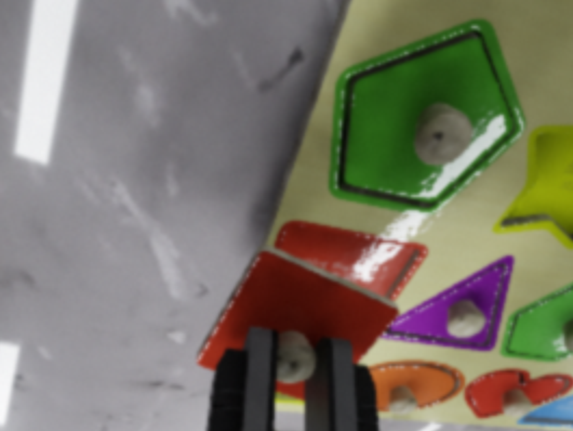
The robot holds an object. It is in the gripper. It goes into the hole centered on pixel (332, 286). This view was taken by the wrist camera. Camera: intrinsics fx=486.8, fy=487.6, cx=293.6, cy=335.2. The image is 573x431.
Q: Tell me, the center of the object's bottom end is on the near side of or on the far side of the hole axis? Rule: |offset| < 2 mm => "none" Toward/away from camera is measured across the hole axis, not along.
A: near side
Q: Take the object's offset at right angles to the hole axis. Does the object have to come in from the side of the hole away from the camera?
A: No
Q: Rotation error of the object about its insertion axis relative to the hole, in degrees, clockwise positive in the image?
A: +13
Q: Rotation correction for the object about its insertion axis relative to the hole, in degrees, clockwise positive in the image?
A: -13
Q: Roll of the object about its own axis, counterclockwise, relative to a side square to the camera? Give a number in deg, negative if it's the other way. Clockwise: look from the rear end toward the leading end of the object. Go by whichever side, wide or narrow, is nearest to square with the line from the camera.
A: -34
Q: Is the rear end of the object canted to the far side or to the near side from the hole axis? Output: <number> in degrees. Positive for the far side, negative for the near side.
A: -13
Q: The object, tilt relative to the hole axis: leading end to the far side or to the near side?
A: far side
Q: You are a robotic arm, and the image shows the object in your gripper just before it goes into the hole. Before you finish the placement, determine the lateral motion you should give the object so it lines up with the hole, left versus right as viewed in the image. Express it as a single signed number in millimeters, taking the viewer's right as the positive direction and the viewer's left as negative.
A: +13 mm
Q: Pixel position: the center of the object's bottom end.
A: [294, 330]
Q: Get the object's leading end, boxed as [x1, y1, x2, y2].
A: [194, 240, 400, 398]
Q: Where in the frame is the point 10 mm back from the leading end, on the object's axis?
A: [296, 355]
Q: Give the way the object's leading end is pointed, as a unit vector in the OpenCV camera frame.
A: [-0.06, -0.65, 0.76]
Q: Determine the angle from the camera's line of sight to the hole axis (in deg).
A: 49°
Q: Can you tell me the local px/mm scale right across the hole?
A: 3.0
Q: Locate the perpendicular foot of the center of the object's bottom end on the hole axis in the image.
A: [345, 356]
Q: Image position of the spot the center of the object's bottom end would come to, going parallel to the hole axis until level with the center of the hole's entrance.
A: [286, 258]
